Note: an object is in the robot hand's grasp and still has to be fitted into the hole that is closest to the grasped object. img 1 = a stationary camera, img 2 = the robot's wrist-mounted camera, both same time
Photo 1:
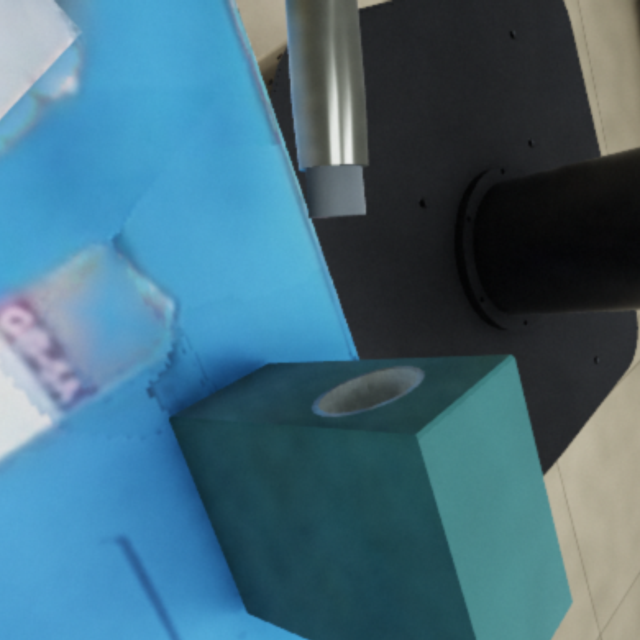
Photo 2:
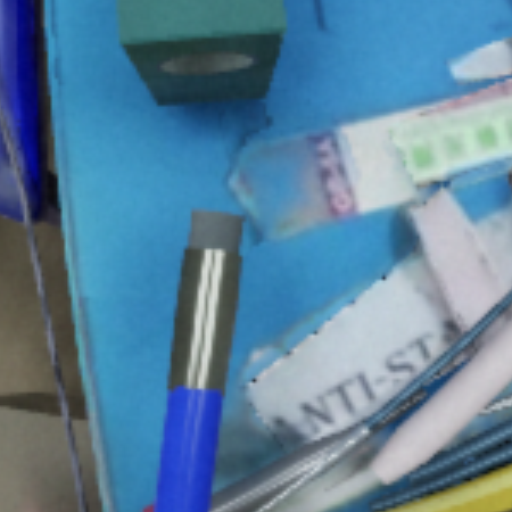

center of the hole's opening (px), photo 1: (367, 389)
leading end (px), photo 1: (337, 216)
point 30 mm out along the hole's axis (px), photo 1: (304, 183)
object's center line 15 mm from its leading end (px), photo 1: (328, 93)
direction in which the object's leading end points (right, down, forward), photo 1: [0.07, 0.98, 0.20]
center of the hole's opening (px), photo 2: (207, 64)
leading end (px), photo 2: (218, 213)
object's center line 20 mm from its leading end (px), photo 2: (202, 341)
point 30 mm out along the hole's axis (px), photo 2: (220, 245)
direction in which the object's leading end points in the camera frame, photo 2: [0.12, -0.98, 0.18]
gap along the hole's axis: 24.8 mm
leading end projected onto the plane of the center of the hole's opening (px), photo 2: (207, 58)
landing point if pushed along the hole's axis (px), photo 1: (389, 390)

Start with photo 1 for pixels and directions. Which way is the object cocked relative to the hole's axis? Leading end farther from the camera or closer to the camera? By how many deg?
3° closer

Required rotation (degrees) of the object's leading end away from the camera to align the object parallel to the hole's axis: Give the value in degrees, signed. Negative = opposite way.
3

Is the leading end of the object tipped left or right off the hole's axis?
left

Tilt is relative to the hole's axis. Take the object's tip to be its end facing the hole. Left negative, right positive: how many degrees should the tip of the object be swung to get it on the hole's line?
13°

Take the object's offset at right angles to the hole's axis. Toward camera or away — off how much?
3.0 mm toward the camera.
